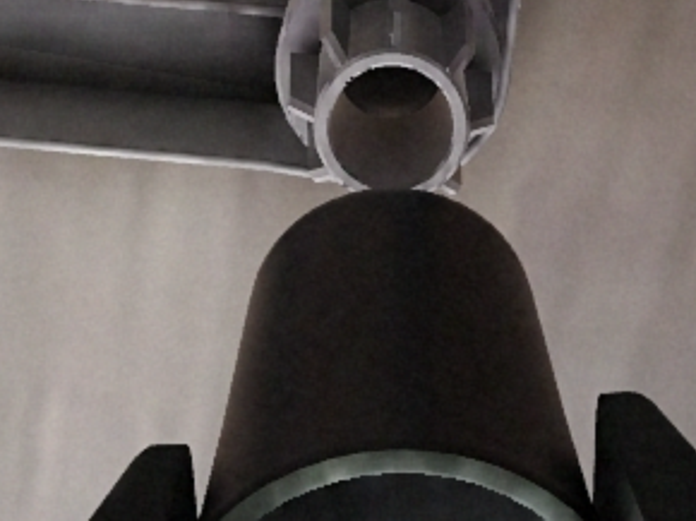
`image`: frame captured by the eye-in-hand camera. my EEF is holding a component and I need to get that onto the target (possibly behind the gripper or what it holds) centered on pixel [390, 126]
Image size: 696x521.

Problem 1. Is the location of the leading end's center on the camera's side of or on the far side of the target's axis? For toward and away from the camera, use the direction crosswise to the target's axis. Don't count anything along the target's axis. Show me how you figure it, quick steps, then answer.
Leading end at [391, 310], target at [390, 126]
Gap along the axis ≈ 18.6 mm
Pushed straight on, it lands at [389, 234]
Its miss has a component of 108.2 px away from the camera
Scale that way ≈ 10.76 px/mm
Offset = 108.2 / 10.76 = 10.1 mm
=> far side
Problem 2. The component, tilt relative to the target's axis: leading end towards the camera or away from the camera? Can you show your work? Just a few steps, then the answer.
Leading end at [391, 310]
20 mm back along its center line: [395, 459]
If it were straight, that would be at [394, 420]
The difference has a component of 40.0 px away from the camera
At about 14.21 px/mm, that's 40.0 / 14.21 = 2.8 mm
Its rear end leans asin(2.8 / 20) = 8° that way, so its leading end points towards the camera
=> towards
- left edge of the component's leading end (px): [250, 315]
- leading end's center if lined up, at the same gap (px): [392, 187]
